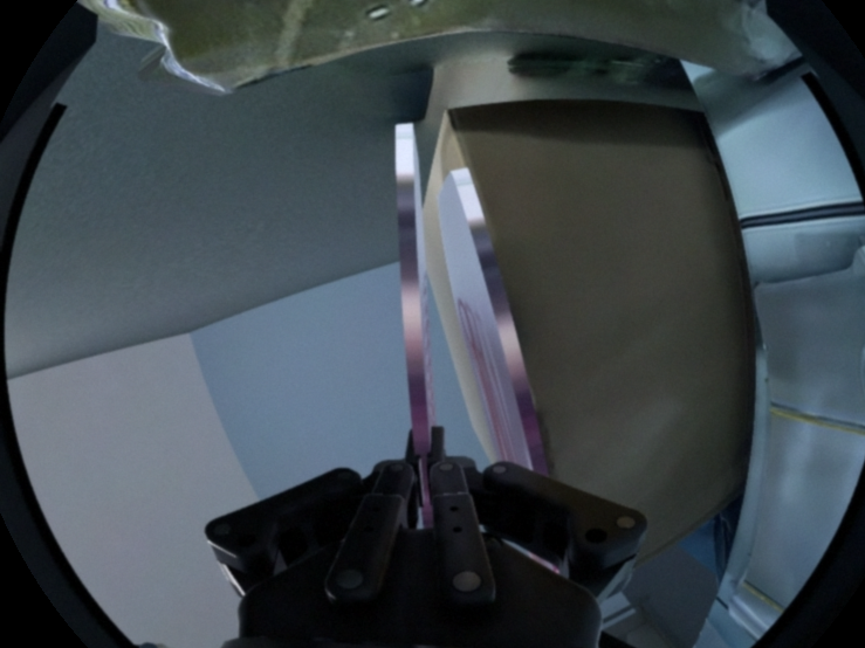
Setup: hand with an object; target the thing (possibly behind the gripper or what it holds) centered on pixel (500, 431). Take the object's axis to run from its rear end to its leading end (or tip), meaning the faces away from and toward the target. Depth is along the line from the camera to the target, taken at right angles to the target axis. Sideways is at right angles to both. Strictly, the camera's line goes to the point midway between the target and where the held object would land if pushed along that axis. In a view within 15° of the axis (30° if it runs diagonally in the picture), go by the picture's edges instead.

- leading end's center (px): (433, 424)
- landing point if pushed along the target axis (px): (496, 403)

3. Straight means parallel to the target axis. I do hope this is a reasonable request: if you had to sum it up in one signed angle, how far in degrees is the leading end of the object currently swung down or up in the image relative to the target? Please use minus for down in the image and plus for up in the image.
-14°

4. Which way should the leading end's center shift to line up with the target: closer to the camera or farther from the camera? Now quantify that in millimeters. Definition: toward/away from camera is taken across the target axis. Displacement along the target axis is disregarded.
Unclear from this view: somewhere between 9.0 mm farther and 30.0 mm farther. I'd look again from closer, or from another side.
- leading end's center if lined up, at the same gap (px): (443, 450)
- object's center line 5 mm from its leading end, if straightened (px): (425, 426)
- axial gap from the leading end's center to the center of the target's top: 38.1 mm
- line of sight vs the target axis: 82 degrees
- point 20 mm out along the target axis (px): (470, 441)
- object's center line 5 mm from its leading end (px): (424, 424)
